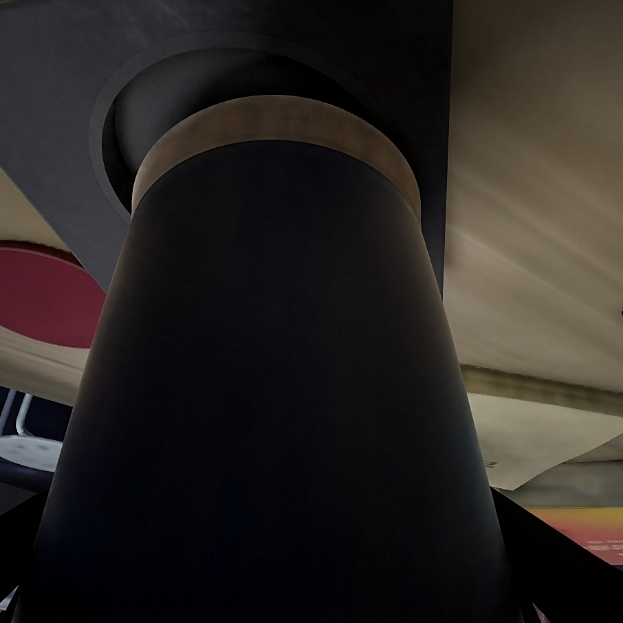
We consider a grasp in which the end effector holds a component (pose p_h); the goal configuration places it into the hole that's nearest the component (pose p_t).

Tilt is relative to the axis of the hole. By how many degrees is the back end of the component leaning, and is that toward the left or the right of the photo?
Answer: 4°, toward the right.
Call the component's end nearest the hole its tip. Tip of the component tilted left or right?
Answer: Left
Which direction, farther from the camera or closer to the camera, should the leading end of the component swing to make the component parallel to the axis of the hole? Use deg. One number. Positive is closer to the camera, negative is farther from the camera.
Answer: 5
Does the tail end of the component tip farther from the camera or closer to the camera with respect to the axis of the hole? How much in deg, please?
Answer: closer, 5°
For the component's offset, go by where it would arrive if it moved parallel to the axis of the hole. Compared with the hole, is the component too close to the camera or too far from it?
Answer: Too far
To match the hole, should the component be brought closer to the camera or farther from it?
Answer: Closer
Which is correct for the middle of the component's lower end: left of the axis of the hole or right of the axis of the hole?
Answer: right
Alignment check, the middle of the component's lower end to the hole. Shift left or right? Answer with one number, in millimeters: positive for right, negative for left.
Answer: -10.4
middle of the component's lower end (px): [276, 220]
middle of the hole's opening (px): [246, 186]
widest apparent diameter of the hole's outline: 294 px
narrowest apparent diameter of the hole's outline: 221 px
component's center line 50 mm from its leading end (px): [273, 370]
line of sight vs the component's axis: 43°
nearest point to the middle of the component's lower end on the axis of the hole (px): [243, 202]
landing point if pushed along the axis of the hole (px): [278, 204]
